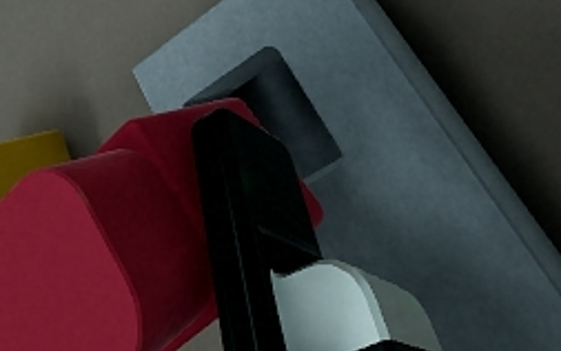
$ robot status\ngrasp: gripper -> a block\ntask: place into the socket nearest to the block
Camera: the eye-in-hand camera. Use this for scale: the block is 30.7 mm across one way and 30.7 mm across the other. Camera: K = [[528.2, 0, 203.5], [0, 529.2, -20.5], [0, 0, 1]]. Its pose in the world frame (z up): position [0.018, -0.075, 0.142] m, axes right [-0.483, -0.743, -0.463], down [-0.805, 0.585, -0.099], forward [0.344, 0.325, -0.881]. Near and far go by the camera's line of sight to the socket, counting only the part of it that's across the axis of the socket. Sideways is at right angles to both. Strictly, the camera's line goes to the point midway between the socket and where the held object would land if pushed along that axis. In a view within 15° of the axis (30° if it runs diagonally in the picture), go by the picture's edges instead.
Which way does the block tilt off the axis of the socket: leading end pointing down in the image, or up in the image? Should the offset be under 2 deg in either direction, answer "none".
none
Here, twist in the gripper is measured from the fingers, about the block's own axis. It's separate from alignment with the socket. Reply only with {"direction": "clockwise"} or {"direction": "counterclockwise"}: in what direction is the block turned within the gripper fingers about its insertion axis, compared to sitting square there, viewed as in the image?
{"direction": "counterclockwise"}
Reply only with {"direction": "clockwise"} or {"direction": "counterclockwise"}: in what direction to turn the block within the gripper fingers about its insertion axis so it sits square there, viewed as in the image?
{"direction": "clockwise"}
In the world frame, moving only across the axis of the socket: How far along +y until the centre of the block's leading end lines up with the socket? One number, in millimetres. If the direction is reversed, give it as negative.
-3.7
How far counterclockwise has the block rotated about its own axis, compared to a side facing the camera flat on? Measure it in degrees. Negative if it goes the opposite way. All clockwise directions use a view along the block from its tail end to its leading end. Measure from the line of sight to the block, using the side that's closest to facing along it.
10
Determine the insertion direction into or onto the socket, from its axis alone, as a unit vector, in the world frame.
[0.00, 0.00, -1.00]
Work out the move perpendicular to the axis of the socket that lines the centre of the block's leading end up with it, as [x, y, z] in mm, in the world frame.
[9.3, -3.7, 0.0]
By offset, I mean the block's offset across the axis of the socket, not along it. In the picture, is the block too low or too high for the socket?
It's too low in the picture.
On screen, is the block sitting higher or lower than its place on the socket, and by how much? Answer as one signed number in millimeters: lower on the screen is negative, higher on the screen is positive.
-9.5 mm
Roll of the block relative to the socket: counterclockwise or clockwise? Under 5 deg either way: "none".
counterclockwise
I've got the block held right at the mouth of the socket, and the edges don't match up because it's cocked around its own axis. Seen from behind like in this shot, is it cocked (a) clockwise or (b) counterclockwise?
b
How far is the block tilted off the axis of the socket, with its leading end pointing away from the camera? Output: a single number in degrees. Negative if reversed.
0
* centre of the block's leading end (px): (230, 193)
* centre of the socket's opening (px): (255, 132)
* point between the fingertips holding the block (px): (174, 173)
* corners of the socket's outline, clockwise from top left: (177, 107), (272, 40), (348, 161), (238, 223)
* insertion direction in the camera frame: [0.46, 0.10, 0.88]
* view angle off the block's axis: 29 deg
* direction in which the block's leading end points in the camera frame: [0.47, 0.12, 0.87]
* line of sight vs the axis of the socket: 24 deg
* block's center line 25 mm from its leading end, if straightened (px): (170, 230)
